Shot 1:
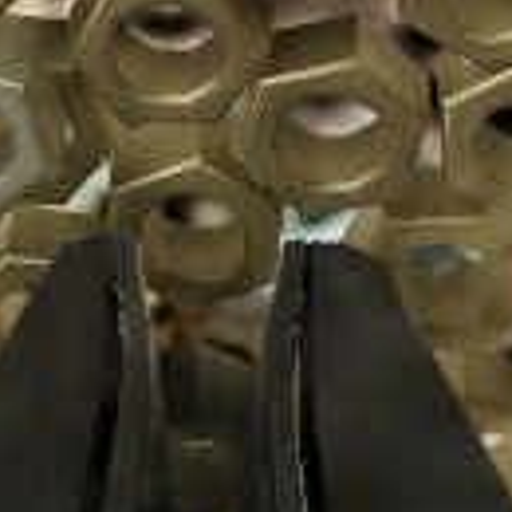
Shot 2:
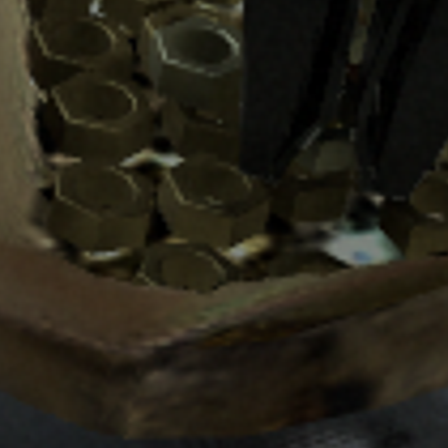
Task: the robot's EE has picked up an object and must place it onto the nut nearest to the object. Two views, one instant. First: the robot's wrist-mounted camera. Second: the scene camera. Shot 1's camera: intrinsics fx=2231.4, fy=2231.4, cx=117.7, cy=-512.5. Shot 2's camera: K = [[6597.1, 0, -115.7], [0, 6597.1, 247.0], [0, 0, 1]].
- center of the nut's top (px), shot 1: x=193, y=240
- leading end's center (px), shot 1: x=198, y=406
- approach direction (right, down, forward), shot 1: [0.09, -0.39, 0.92]
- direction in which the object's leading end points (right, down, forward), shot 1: [0.04, -0.50, 0.86]
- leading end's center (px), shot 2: x=319, y=137
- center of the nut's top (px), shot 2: x=306, y=158
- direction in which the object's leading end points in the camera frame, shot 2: [-0.17, 0.69, 0.71]
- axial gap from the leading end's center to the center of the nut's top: 5.5 mm
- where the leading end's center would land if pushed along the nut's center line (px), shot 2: x=308, y=190
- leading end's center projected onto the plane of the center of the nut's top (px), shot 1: x=205, y=315
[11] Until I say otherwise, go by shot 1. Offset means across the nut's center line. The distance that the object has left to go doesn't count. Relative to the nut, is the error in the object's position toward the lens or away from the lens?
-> Away from the lens
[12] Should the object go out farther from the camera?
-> No
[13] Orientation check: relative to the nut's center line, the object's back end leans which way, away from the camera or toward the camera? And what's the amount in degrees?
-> 7° away
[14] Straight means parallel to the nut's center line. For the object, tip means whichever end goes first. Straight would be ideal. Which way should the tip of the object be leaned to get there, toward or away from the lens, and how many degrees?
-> Away from the lens, 7°
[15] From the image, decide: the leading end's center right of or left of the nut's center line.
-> right
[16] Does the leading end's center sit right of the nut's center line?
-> yes
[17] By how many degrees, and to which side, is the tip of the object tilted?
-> 4° to the left
